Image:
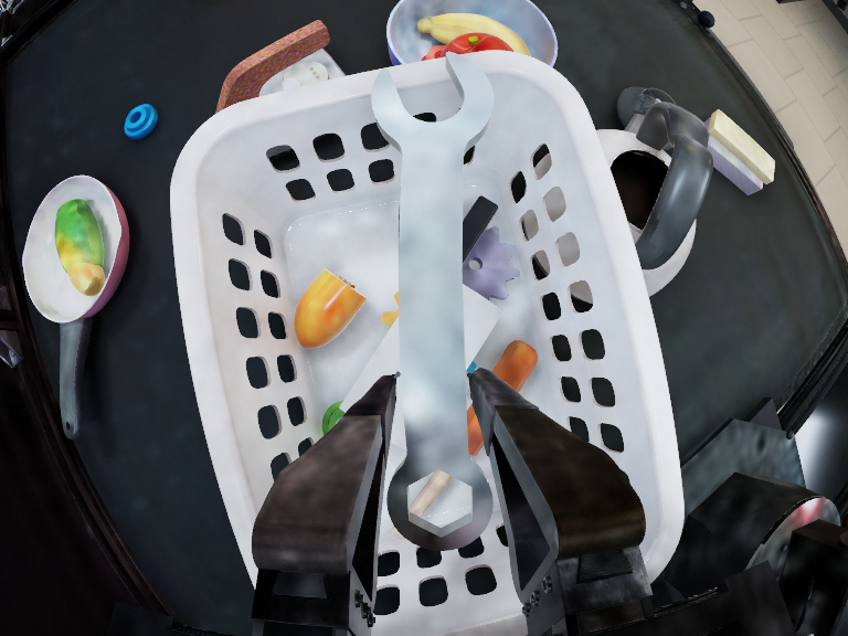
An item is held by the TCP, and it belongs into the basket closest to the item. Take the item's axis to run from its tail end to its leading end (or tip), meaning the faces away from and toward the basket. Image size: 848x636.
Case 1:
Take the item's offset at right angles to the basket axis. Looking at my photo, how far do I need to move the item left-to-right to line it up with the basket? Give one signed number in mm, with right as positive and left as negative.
-3 mm
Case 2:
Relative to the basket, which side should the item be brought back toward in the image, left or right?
Left
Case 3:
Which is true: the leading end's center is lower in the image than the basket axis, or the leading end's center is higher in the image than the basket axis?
higher
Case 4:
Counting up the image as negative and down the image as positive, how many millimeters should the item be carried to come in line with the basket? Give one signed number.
+24 mm
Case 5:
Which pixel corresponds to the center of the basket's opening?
(431, 361)
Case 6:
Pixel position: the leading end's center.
(443, 292)
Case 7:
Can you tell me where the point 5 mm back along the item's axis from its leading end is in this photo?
(443, 290)
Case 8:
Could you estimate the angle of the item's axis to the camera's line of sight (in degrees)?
5 degrees
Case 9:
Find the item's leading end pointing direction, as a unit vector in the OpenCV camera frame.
[0.03, 0.02, 1.00]
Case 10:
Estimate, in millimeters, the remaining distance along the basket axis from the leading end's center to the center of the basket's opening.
Unclear when looking along the axis: roughly 12 to 29 mm. A look from the side would settle it.
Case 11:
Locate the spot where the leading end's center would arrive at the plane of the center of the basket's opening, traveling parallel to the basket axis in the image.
(439, 299)
